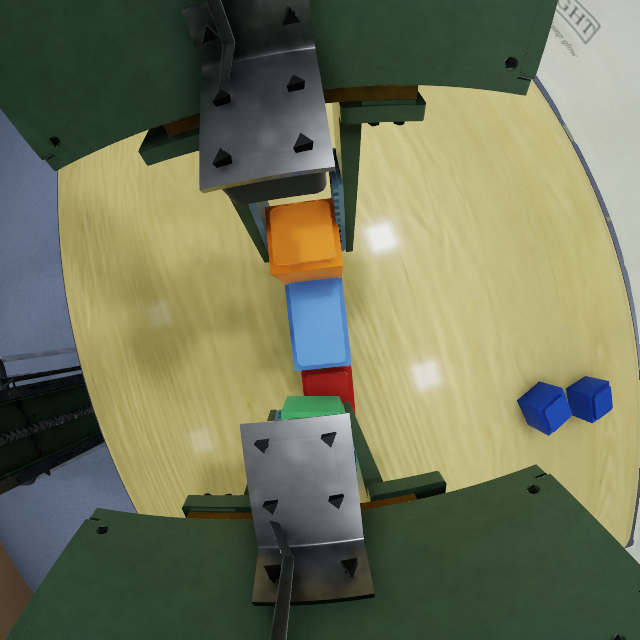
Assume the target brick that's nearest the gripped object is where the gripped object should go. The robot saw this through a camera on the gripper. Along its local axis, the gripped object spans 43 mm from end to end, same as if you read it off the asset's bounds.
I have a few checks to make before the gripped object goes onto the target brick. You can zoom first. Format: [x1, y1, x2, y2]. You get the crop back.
[240, 330, 390, 480]
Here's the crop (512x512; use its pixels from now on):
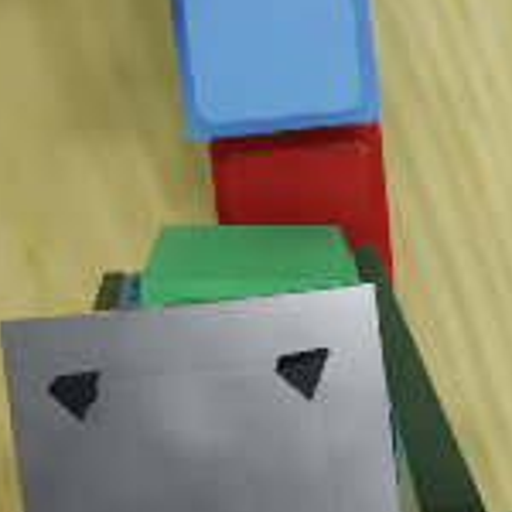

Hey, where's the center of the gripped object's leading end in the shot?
[249, 309]

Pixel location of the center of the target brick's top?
[301, 222]

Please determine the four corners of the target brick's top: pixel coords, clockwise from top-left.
[219, 156], [369, 142], [382, 286], [236, 299]

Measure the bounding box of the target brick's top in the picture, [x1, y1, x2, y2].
[219, 142, 382, 299]

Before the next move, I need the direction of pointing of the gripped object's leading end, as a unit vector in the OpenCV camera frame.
[-0.02, 0.02, 1.00]

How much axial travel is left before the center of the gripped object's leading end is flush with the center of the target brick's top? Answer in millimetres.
Can't tell exactly when looking along the axis: roughly 0 to 9 mm. A look from the side would settle it.

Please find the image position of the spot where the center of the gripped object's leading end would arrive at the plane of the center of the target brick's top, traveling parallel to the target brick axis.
[250, 304]

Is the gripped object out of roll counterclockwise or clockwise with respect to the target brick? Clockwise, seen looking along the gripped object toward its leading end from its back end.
clockwise

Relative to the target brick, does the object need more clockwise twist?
No.

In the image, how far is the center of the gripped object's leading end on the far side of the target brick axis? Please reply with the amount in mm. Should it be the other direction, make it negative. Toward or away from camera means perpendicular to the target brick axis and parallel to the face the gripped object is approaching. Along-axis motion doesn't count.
17.1

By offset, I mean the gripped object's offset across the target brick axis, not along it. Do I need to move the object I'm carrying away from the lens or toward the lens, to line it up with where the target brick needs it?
I need to move it toward the lens.

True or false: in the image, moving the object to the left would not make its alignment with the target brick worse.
False

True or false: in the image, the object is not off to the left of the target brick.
False
